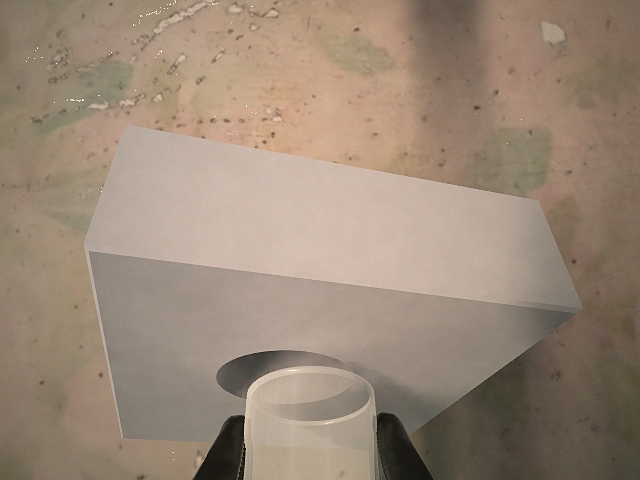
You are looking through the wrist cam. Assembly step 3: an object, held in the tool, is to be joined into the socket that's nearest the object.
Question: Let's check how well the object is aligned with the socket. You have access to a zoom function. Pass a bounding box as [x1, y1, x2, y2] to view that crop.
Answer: [120, 110, 490, 480]
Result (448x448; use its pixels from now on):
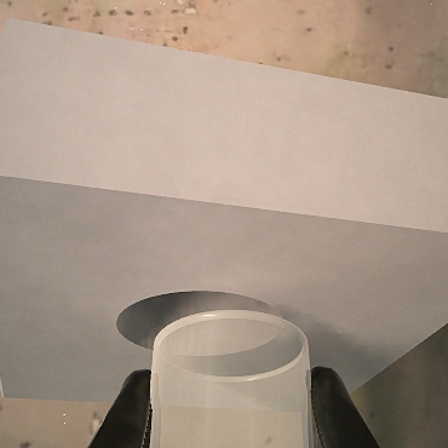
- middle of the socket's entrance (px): (200, 327)
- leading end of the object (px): (231, 347)
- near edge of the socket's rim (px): (199, 290)
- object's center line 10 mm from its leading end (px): (231, 408)
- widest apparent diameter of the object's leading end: 153 px
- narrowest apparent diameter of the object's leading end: 69 px
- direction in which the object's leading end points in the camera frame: [-0.01, -0.73, 0.69]
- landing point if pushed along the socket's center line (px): (230, 325)
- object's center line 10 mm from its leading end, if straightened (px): (231, 410)
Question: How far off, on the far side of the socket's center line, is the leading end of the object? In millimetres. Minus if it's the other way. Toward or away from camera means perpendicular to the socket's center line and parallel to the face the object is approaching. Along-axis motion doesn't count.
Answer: -0.6
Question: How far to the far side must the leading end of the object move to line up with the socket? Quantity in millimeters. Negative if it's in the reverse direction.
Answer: +0.6
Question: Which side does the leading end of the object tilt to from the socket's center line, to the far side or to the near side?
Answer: far side
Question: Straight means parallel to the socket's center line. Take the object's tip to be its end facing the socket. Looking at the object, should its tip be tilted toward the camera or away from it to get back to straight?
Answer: toward
